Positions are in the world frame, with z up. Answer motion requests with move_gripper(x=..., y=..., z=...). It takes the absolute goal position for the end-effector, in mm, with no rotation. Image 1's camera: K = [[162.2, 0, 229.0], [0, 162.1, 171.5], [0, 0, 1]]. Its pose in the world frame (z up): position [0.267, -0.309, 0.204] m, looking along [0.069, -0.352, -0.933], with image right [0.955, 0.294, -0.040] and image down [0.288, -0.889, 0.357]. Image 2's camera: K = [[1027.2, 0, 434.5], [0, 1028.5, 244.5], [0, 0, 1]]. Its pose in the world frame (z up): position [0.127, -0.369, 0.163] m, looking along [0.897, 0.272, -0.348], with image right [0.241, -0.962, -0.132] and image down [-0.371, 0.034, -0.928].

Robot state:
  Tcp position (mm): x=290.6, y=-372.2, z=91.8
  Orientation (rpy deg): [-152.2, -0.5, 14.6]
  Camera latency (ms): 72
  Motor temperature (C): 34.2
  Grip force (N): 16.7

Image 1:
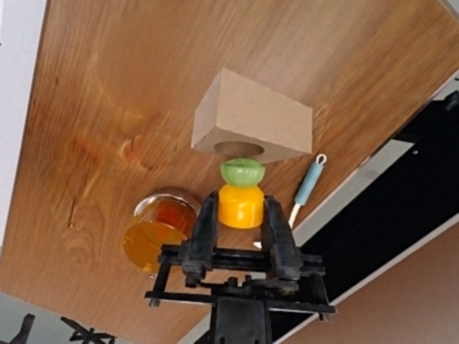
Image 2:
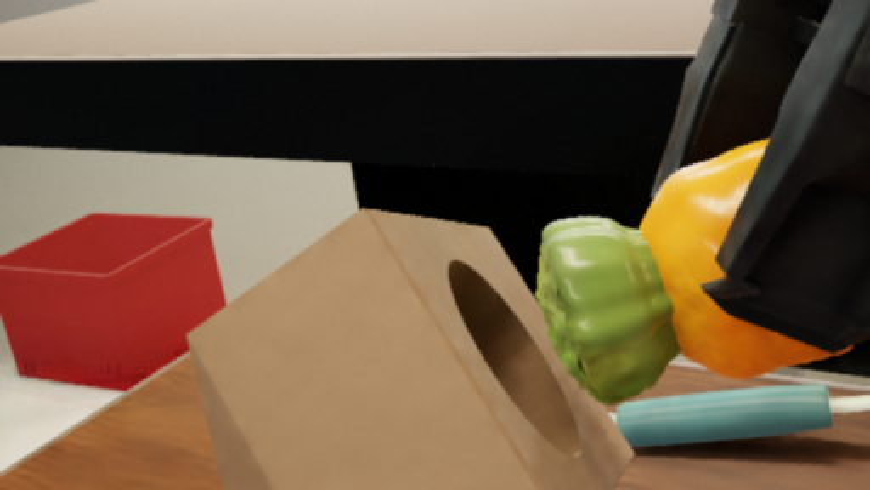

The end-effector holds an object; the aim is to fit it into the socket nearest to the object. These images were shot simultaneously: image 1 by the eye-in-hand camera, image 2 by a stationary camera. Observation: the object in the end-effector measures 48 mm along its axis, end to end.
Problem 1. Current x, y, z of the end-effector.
x=290.6, y=-372.2, z=91.8
